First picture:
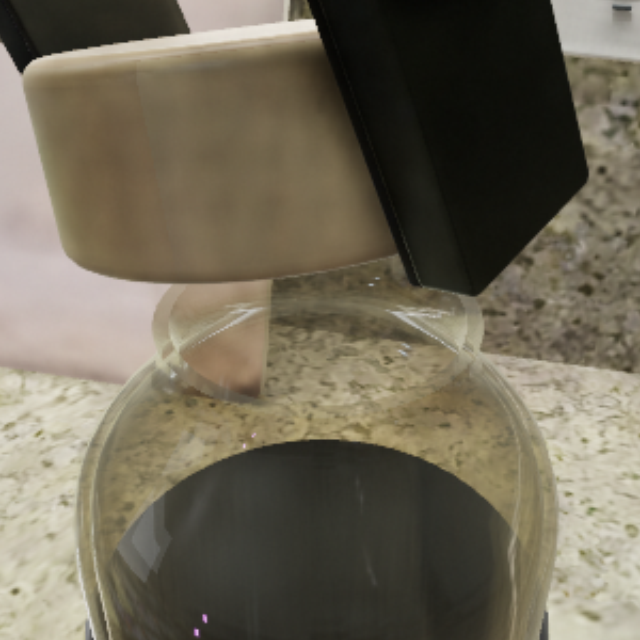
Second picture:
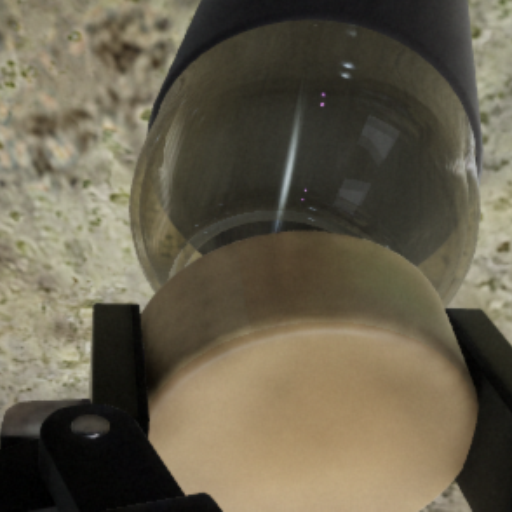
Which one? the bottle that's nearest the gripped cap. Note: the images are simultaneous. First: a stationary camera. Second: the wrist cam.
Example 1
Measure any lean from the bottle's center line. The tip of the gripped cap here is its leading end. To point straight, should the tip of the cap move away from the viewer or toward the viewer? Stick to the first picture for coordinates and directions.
away
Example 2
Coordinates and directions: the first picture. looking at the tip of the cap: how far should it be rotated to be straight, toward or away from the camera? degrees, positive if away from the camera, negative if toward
+12°
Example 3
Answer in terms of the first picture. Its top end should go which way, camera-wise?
Toward the camera.
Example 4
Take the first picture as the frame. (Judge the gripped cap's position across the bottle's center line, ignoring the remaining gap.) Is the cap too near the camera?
Yes
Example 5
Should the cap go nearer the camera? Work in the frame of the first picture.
No
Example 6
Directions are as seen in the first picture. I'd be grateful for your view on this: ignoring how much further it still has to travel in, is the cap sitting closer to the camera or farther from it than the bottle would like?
closer
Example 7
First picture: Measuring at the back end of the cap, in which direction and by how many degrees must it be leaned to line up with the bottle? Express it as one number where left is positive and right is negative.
-7°
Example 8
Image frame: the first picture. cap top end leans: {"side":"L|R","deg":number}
{"side":"L","deg":7}
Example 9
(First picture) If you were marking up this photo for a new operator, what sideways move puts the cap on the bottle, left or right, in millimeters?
Right, 3.5 mm
